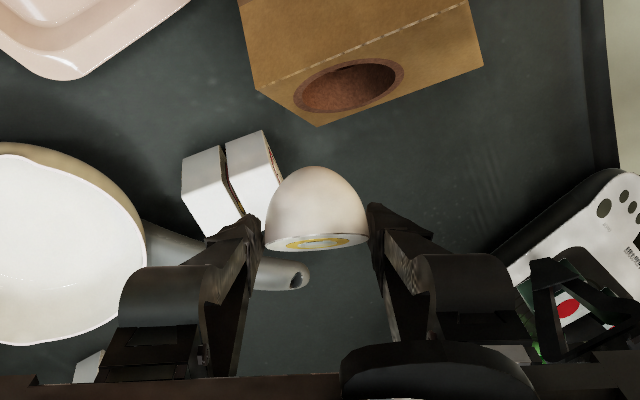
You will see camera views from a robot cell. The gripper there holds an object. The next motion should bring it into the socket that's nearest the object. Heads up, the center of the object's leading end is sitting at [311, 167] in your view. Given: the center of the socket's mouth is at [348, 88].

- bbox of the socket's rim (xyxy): [301, 63, 395, 109]
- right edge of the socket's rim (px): [395, 77]
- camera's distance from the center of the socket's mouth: 20.1 cm
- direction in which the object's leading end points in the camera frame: [-0.08, -0.97, 0.23]
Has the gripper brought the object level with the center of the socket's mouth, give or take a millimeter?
no
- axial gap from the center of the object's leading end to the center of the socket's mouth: 29.4 mm
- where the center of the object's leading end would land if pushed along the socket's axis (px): [296, 99]
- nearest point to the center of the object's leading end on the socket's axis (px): [365, 156]
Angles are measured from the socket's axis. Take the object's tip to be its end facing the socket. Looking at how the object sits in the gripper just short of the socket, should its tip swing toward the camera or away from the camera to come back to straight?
Its tip should swing 1.6° toward the camera.
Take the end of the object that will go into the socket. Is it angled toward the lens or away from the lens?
Away from the lens
